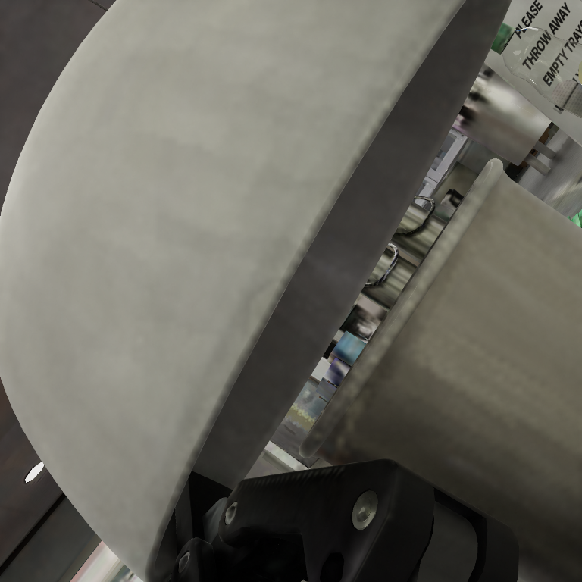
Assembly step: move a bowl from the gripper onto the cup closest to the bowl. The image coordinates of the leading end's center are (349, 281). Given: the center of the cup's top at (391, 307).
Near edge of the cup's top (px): (393, 307)
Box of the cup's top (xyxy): [297, 156, 492, 450]
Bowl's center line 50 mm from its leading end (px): (197, 195)
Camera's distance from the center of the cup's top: 15.2 cm
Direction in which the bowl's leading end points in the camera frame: [0.85, 0.50, -0.16]
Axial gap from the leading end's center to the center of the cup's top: 13.2 mm
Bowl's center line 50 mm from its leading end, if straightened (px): (202, 187)
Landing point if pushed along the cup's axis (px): (390, 308)
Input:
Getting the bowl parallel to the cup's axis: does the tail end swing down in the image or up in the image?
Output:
Up
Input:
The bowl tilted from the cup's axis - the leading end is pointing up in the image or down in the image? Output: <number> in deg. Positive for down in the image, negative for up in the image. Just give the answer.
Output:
-3
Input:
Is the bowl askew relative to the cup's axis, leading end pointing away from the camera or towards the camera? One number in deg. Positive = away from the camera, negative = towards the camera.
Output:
0
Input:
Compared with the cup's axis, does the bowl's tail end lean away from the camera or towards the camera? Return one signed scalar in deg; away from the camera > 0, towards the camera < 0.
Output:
0
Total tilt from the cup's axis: 3 deg
